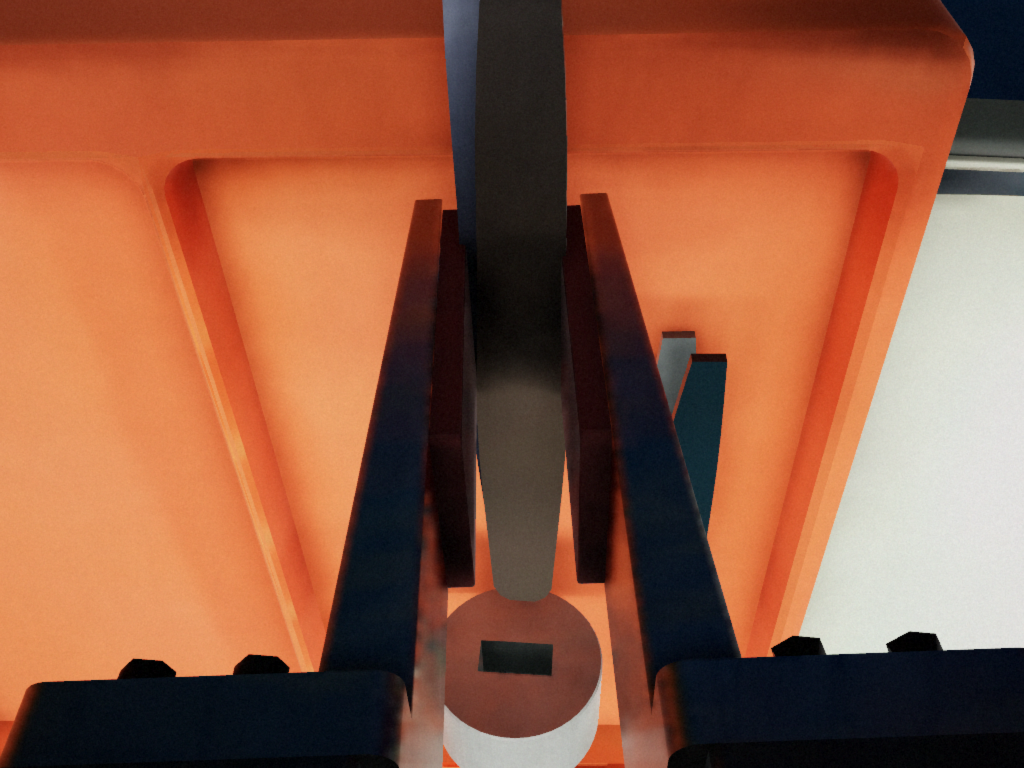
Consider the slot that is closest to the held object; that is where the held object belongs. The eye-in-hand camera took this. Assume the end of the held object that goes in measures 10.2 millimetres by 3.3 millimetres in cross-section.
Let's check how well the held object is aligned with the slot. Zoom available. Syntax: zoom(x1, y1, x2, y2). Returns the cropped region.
zoom(440, 440, 700, 700)
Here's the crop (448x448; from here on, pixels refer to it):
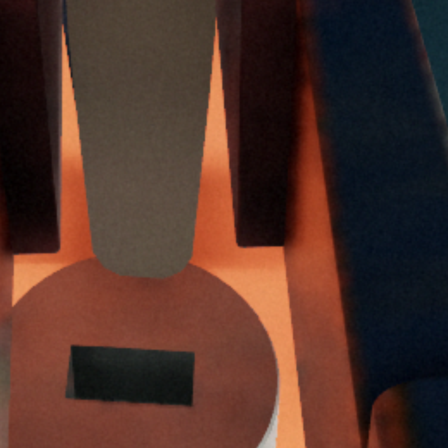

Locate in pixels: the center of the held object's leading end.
(143,263)

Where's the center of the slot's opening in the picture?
(130,374)

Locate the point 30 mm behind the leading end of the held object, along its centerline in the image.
(137,70)

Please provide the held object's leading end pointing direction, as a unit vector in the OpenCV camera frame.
[0.03, 0.71, 0.71]

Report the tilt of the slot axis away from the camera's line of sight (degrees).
31°

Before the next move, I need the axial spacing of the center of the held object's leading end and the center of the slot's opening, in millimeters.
18.1 mm

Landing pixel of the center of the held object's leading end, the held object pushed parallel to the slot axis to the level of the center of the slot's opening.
(145,361)

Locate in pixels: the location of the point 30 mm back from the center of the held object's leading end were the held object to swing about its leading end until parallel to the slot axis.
(139,62)

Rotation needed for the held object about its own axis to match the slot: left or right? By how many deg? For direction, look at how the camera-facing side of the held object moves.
0°

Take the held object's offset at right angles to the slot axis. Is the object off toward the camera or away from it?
away

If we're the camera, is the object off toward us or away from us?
away from us

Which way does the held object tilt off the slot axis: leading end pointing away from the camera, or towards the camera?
Away

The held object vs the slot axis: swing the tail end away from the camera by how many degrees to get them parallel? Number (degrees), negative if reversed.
+2
